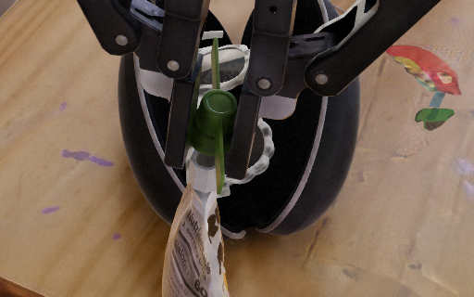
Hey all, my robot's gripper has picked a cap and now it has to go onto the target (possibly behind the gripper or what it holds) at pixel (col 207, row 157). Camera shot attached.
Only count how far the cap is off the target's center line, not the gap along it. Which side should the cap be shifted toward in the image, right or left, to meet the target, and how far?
Left, 0.7 mm
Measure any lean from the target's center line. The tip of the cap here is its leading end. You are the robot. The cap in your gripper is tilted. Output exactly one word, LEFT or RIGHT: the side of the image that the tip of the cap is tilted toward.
LEFT
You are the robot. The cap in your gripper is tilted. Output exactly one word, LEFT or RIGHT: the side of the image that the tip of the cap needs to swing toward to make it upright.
RIGHT
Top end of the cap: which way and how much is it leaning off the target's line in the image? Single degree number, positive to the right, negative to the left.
6°
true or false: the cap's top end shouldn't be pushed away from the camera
false
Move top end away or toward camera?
away
